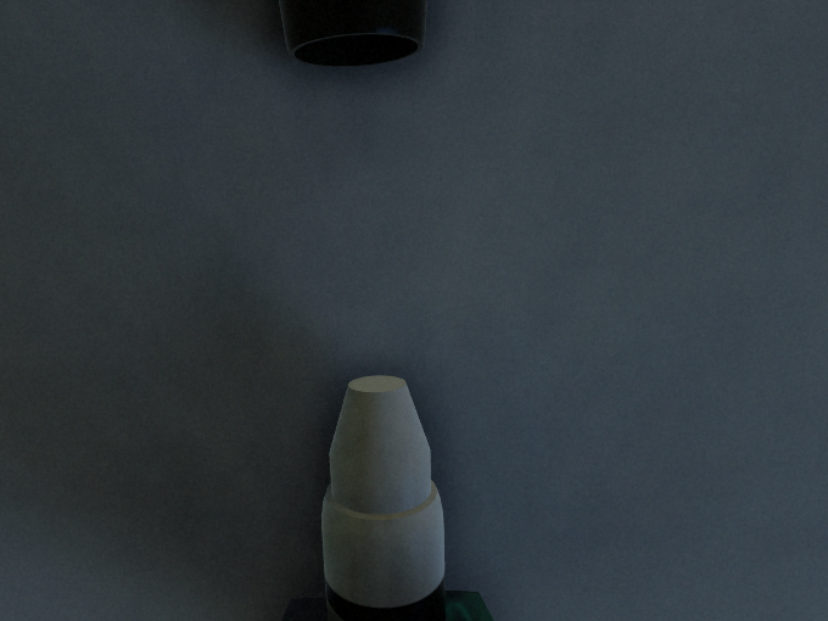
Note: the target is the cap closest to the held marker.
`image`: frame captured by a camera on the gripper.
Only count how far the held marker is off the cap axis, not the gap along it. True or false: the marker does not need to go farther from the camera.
False
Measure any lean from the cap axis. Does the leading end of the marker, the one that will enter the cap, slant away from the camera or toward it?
away
